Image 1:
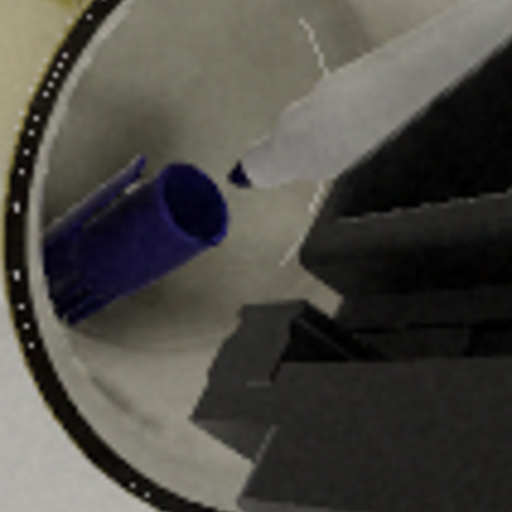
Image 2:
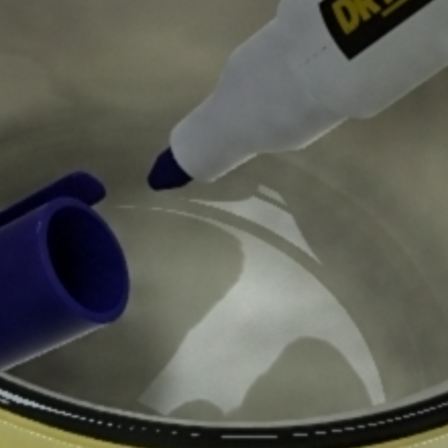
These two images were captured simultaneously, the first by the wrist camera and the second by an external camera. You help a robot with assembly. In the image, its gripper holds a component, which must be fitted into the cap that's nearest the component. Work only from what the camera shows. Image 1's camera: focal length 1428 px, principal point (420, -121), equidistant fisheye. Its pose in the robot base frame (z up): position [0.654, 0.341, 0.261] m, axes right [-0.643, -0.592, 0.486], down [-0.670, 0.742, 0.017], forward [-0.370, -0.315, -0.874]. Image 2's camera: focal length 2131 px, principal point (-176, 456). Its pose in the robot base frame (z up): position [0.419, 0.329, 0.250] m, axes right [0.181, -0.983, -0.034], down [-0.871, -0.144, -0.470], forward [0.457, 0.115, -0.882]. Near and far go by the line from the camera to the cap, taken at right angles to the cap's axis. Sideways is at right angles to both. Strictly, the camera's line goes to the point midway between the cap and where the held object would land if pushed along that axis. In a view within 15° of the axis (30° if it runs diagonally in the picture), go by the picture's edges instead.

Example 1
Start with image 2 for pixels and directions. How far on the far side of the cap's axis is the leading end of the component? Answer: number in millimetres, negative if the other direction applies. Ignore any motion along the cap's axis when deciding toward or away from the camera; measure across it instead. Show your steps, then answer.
Image 2: leading end at (151, 184), cap at (86, 259)
Image 1: leading end at (231, 180), cap at (194, 203)
Let g be the gap along the axis, d the offset away from image 2's camera, and s the offset downward in image 2
s ≈ -4.2 mm
In image 2 it looks 10.0 mm out along the axis: 0.82 g + 0.57 d + 0.01 s = 10.0
In image 1 it looks 0.3 mm across the axis (down is positive): -0.97 d + 0.25 s = 0.3
Solving: g = 13.2 mm, d = -1.4 mm
Final answer: -1.4
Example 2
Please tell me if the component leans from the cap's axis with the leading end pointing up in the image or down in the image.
down
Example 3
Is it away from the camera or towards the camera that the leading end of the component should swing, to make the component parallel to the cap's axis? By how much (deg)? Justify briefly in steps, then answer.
If it were straight, the component would be seen about 58° from end-on
It's seen about 51° from end-on
Its tail end leans 58 - 51 = 7° towards the camera, so its leading end points away from the camera
Final answer: towards, 7°
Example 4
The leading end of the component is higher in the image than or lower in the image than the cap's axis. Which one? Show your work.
Leading end at (151, 184), cap at (86, 259)
Gap along the axis ≈ 13.1 mm
Pushed straight in, it lands at (63, 229)
Its miss has a component of 36.7 px up in the image
Scale that way ≈ 8.72 px/mm
Offset = 36.7 / 8.72 = 4.2 mm
Final answer: higher
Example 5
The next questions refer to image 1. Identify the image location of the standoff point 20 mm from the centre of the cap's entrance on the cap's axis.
(273, 150)
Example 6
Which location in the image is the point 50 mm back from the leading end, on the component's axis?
(455, 70)
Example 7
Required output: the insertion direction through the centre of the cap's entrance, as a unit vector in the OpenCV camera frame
[-0.71, 0.55, 0.44]
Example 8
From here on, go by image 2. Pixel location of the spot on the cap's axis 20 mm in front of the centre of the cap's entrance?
(223, 191)
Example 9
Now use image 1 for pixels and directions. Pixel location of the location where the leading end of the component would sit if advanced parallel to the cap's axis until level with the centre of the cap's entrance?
(180, 214)
